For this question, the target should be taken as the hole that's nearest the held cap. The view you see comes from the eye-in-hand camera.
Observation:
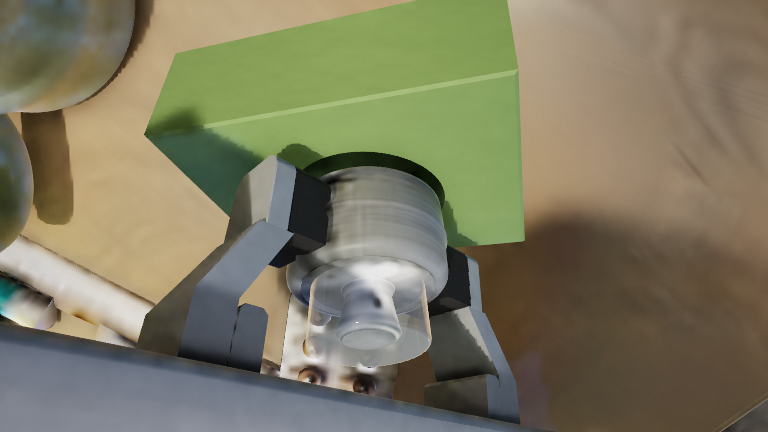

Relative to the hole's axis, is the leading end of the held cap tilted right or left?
left

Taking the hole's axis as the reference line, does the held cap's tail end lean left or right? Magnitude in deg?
4.2 degrees right

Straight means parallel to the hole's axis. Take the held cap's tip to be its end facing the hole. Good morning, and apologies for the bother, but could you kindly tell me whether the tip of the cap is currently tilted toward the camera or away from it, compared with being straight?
Away

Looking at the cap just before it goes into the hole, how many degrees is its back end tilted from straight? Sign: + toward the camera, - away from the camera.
+4.2°
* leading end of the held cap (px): [366, 212]
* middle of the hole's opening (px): [368, 199]
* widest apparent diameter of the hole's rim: 152 px
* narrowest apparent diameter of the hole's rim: 84 px
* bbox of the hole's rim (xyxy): [292, 151, 444, 236]
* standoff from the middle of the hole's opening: 4.6 mm
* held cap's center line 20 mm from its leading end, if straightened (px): [362, 281]
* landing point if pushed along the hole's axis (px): [367, 198]
